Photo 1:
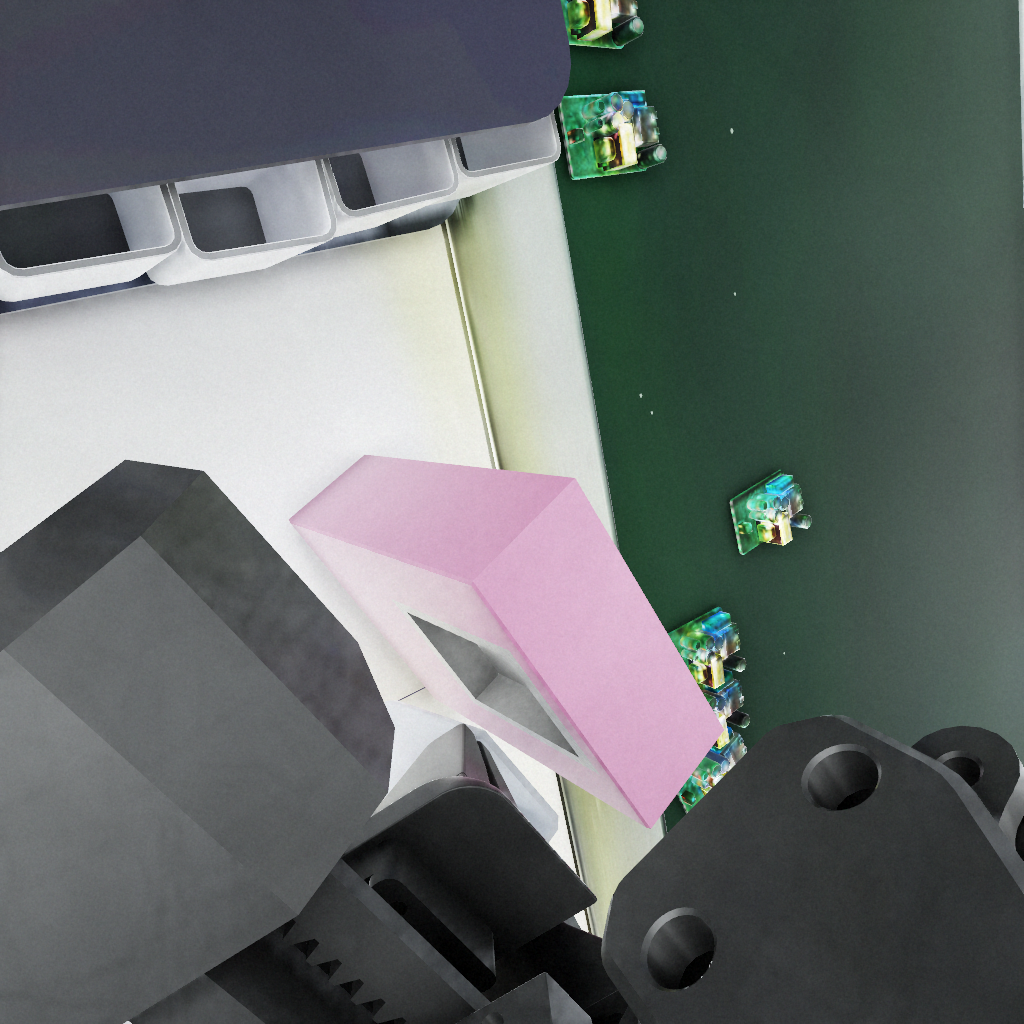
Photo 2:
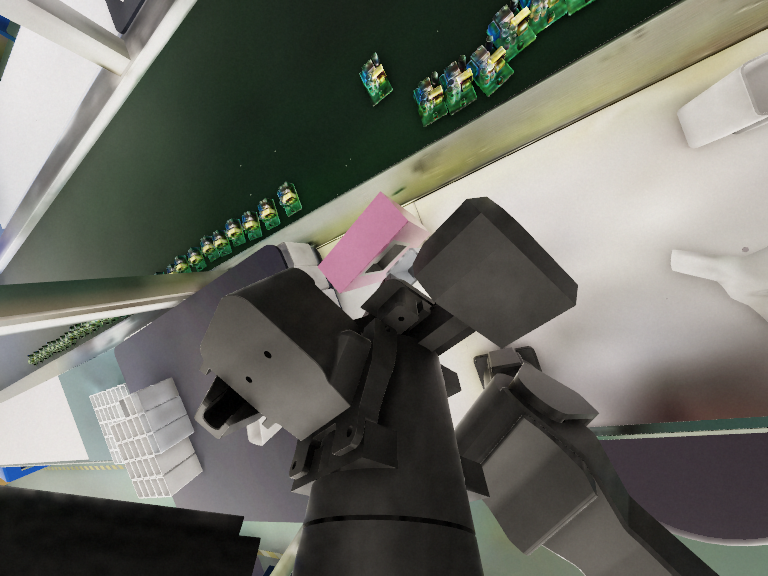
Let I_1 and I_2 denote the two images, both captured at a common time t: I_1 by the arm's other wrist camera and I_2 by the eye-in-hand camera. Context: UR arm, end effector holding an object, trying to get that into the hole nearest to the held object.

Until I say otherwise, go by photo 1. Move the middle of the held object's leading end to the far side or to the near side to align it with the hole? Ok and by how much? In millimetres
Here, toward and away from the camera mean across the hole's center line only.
10.4 mm to the near side

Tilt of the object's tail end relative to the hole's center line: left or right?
Right

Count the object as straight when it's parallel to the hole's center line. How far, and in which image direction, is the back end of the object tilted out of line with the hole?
2.6° to the right

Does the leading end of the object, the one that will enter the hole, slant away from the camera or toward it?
away

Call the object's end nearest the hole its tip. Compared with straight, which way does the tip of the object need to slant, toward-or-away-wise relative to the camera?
Toward the camera

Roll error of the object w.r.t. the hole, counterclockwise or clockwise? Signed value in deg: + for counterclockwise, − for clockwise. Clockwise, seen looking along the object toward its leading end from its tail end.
7.5
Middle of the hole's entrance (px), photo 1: (488, 680)
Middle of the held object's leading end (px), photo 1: (472, 753)
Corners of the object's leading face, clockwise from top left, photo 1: (393, 696), (481, 726), (561, 819), (465, 775)
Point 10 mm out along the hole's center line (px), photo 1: (462, 709)
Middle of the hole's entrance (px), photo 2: (387, 258)
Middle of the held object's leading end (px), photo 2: (408, 259)
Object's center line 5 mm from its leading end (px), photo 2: (411, 263)
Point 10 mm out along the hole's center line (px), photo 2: (393, 266)
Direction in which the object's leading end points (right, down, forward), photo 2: [-0.61, -0.76, 0.21]
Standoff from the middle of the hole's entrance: 14.8 mm
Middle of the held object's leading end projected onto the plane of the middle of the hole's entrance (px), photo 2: (397, 248)
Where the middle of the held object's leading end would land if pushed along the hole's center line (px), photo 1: (509, 712)

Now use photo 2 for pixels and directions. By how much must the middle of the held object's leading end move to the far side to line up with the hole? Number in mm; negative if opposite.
0.7

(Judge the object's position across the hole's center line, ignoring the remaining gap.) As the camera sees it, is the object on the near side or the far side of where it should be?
the near side
